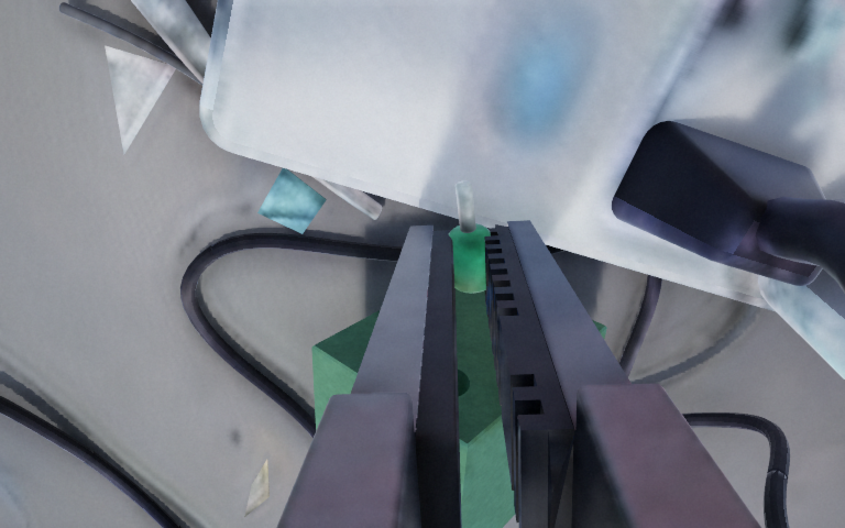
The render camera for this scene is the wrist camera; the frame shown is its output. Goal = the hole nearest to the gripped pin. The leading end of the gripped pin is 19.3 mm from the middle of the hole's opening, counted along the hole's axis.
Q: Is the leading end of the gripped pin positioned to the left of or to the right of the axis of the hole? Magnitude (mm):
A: 3.4 mm right
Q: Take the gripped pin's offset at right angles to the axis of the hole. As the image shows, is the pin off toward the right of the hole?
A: Yes
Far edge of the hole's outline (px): (446, 365)
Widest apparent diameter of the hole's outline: 51 px
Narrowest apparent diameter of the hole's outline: 32 px
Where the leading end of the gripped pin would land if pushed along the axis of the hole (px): (464, 382)
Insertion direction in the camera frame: [-0.04, 0.88, 0.47]
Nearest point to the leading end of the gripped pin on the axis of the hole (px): (451, 283)
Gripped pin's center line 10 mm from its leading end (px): (467, 225)
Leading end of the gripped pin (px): (473, 283)
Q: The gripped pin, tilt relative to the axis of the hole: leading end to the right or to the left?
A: Right
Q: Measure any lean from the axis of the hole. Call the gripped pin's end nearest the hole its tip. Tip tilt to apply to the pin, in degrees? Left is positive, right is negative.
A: +10°
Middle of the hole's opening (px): (444, 381)
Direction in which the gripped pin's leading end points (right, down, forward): [0.13, 0.88, 0.45]
